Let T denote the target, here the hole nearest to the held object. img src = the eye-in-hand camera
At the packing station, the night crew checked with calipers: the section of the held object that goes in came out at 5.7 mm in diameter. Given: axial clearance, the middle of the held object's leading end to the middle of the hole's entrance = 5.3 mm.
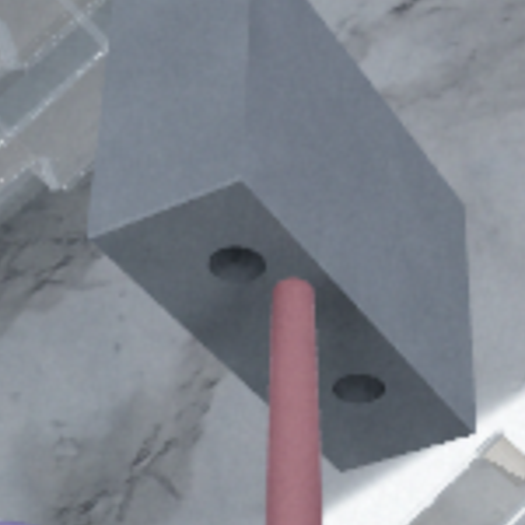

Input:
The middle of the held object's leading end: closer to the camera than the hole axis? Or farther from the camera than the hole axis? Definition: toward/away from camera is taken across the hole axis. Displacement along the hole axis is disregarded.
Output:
closer
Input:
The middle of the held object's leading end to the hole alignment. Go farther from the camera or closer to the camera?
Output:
farther
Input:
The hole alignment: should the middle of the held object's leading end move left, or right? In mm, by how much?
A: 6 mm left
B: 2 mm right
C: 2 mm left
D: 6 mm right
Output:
A
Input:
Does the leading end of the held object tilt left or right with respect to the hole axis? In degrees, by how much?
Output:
left, 1°
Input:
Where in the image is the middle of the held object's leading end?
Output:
(292,287)
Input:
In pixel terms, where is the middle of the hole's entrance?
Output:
(237,264)
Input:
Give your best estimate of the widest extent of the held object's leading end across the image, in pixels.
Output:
42 px
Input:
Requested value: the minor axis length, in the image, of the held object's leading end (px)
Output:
25 px
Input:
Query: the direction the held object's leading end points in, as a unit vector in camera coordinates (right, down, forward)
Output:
[0.01, -0.83, 0.55]
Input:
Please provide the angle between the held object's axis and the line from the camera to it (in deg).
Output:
53°
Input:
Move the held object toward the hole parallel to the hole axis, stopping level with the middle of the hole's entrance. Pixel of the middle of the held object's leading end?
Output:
(293,250)
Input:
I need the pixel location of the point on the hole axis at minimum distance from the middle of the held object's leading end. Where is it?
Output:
(235,301)
